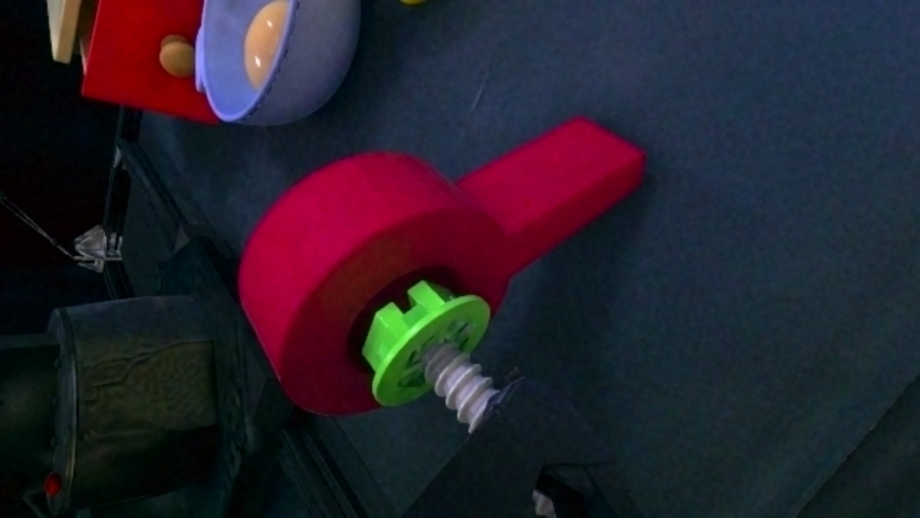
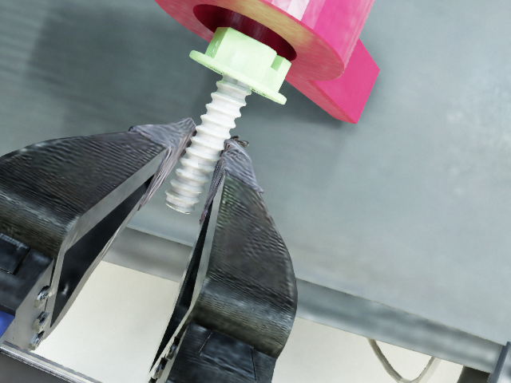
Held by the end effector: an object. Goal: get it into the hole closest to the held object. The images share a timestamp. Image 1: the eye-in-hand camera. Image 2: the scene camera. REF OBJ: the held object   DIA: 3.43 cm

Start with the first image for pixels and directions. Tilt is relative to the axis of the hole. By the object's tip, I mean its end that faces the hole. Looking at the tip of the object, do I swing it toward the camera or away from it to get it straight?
Away

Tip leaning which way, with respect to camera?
Toward the camera.

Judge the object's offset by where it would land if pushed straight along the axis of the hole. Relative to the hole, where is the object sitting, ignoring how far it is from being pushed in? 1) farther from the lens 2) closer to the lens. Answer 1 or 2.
2

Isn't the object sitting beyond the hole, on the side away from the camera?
No

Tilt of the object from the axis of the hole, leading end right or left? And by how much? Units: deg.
Left, 3°

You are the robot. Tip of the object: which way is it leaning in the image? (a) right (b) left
b
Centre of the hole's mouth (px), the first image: (411, 322)
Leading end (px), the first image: (405, 319)
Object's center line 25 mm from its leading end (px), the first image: (470, 393)
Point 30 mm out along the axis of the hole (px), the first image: (478, 406)
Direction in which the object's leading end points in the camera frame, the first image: [-0.64, -0.62, 0.46]
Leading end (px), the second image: (254, 44)
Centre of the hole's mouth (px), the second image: (245, 35)
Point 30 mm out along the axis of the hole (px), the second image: (210, 117)
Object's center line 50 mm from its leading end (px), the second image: (189, 181)
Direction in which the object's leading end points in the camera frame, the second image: [0.44, -0.88, -0.16]
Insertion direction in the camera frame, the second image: [0.39, -0.92, -0.04]
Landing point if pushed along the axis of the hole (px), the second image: (258, 35)
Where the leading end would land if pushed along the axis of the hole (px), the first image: (399, 310)

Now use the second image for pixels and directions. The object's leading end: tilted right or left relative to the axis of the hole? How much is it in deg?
Right, 3°

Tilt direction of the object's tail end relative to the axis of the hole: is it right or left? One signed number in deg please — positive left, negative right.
3

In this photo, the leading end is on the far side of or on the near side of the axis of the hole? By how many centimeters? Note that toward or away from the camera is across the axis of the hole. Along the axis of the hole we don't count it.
Near side, 0.64 cm

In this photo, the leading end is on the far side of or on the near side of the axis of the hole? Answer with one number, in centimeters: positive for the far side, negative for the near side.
-0.64
